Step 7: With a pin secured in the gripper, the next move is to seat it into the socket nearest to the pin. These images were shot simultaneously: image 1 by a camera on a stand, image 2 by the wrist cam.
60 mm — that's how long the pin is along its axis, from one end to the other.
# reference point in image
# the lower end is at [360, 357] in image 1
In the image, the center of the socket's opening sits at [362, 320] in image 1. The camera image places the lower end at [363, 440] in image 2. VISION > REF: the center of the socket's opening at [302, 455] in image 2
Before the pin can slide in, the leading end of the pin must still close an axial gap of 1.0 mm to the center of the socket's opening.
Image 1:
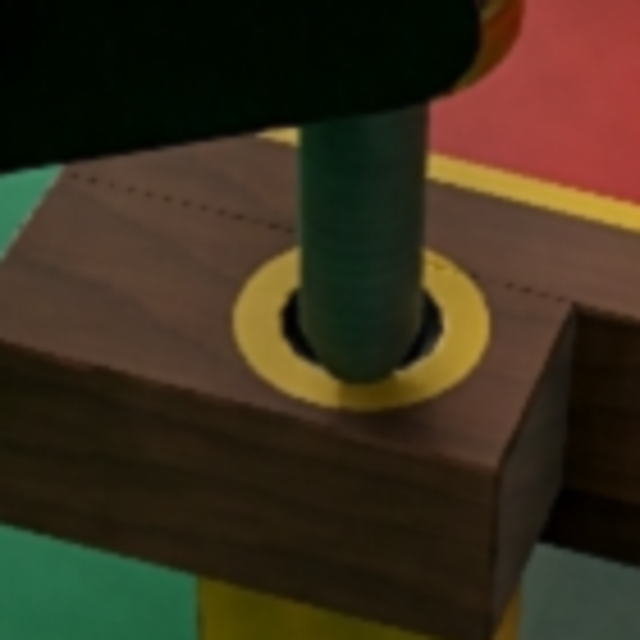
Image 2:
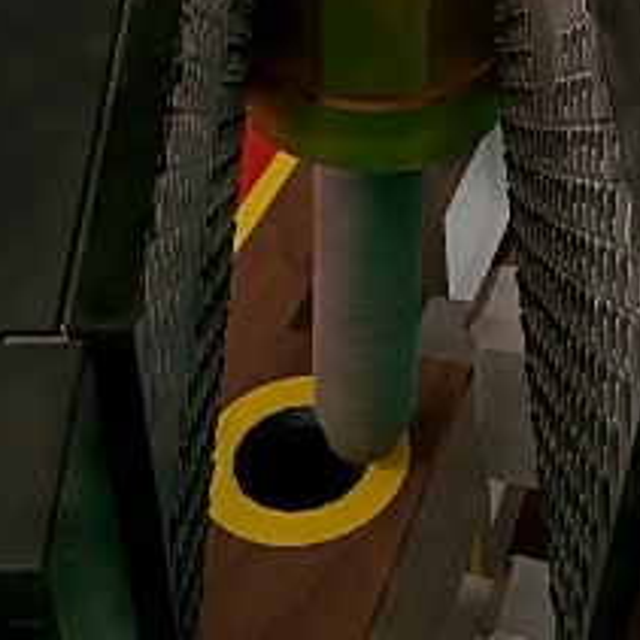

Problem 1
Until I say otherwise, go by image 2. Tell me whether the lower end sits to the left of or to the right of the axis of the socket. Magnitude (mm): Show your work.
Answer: Lower end at [363, 440], socket at [302, 455]
Gap along the axis ≈ 1.0 mm
Pushed straight in, it lands at [364, 452]
Its miss has a component of 62.5 px to the right
Scale that way ≈ 16.76 px/mm
Offset = 62.5 / 16.76 = 3.7 mm
Answer: Right, 3.7 mm
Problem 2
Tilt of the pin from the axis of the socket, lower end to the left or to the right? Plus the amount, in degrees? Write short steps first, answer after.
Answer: Lower end at [363, 440]
20 mm back along its center line: [370, 160]
If it were straight, that would be at [336, 160]
The difference has a component of 33.8 px to the right
At about 18.5 px/mm, that's 33.8 / 18.5 = 1.8 mm
Its back end leans asin(1.8 / 20) = 5° that way, so its lower end points to the left
Answer: Left, 5°
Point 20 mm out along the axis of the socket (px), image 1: [367, 10]
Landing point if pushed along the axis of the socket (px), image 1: [360, 371]
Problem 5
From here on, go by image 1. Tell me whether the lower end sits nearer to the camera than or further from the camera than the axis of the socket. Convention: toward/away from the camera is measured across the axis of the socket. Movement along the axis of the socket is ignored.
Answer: Nearer
